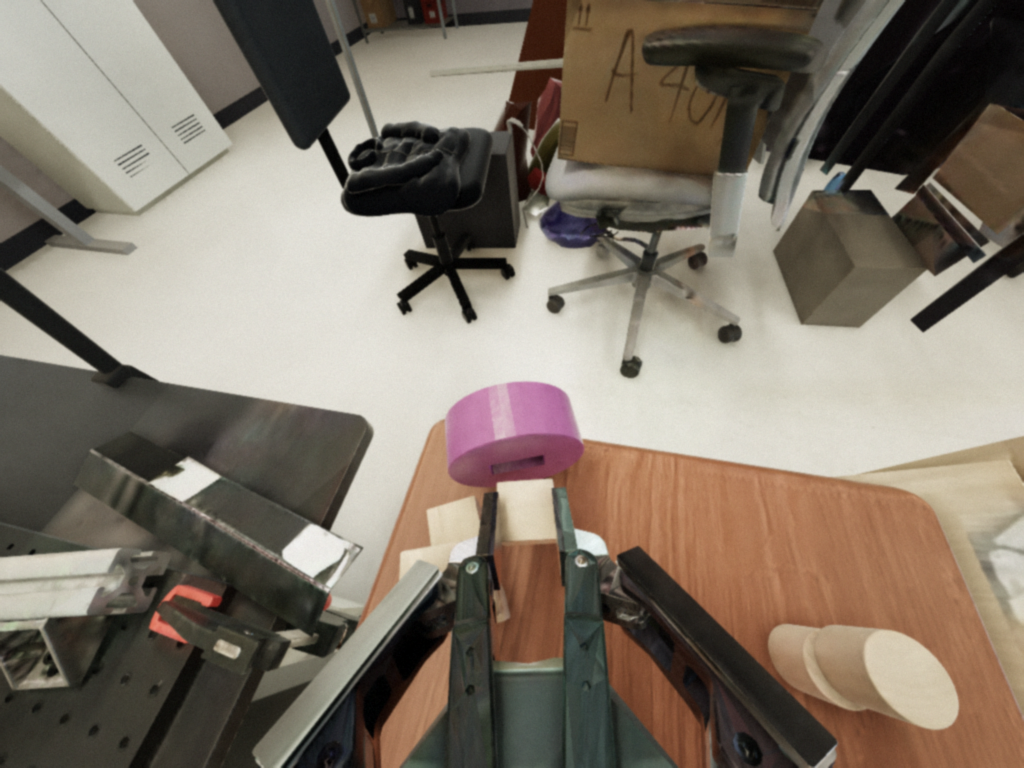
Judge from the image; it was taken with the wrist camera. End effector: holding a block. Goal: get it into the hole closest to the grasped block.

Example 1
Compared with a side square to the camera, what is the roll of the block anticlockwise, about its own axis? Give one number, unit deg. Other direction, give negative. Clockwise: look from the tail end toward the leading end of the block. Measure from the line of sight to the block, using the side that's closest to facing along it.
3
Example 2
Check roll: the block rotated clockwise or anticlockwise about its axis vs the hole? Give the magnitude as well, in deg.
anticlockwise, 1°
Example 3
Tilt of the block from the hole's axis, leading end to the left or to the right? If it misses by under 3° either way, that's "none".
right
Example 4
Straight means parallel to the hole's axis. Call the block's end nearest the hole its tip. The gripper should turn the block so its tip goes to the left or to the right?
So the tip goes to the left.
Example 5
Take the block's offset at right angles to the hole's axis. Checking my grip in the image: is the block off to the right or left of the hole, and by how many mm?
Right, 2.4 mm
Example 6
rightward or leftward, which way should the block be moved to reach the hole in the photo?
leftward
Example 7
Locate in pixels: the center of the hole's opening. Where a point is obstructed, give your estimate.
(517, 465)
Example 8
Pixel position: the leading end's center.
(525, 484)
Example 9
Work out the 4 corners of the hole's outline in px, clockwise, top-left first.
(488, 465), (544, 454), (544, 464), (492, 474)
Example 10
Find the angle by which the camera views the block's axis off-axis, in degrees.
73°
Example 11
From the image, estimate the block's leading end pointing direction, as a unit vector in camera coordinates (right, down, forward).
[-0.04, -0.83, 0.55]
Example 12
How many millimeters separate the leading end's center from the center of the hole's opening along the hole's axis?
11.9 mm
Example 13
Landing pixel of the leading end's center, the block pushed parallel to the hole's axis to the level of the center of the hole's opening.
(521, 463)
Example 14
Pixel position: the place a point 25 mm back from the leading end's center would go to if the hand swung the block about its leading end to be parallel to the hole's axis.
(534, 533)
